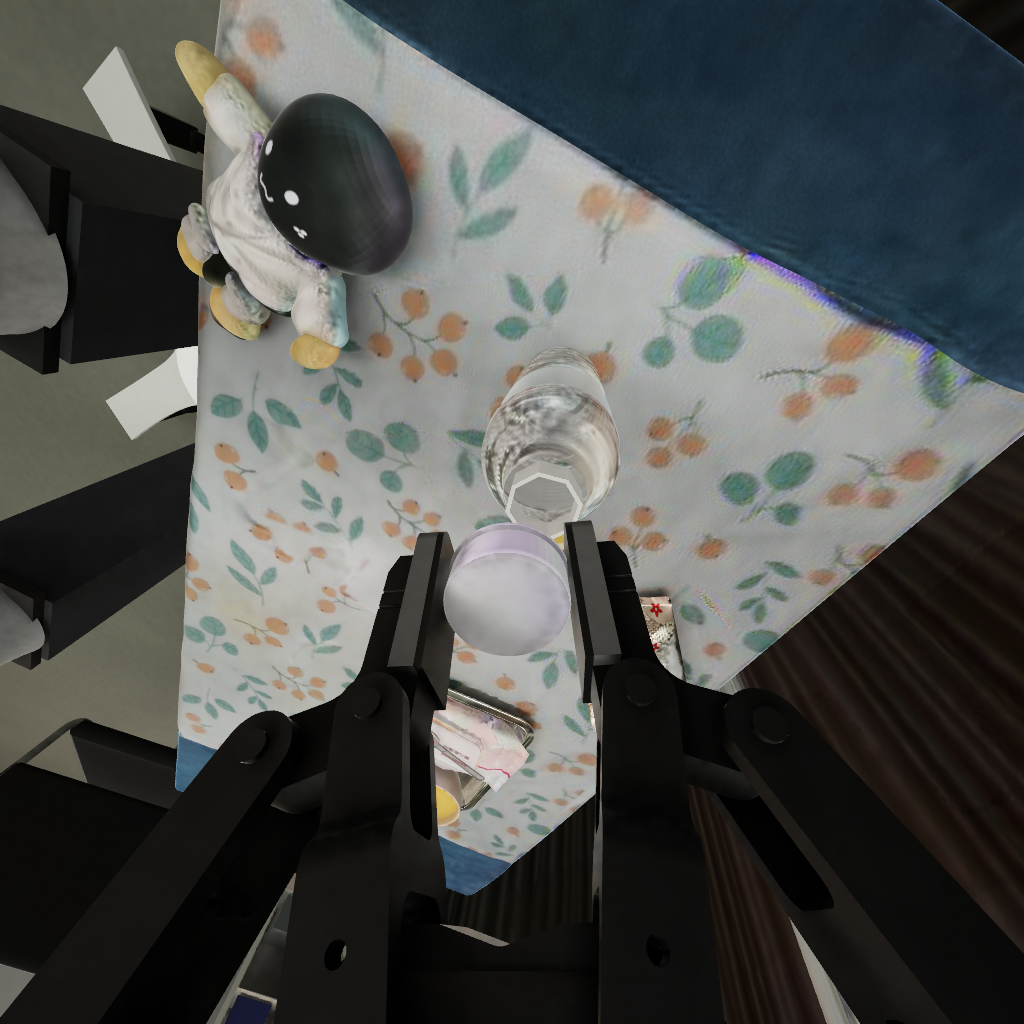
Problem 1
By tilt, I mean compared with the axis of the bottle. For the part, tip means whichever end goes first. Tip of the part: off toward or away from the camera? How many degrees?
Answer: Away, 6°

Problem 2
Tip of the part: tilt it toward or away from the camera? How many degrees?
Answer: Toward, 6°

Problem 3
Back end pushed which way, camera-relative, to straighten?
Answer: Away from the camera.

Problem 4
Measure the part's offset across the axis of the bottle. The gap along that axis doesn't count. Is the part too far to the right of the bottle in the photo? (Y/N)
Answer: N

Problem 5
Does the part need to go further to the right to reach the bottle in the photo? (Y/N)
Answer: Y

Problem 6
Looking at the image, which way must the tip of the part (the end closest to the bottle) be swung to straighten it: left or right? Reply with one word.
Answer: right

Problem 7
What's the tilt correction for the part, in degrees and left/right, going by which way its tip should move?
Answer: 5° right

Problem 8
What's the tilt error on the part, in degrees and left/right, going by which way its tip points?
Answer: 5° left

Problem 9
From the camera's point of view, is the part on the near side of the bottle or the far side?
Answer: The far side.

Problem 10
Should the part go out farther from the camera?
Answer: No
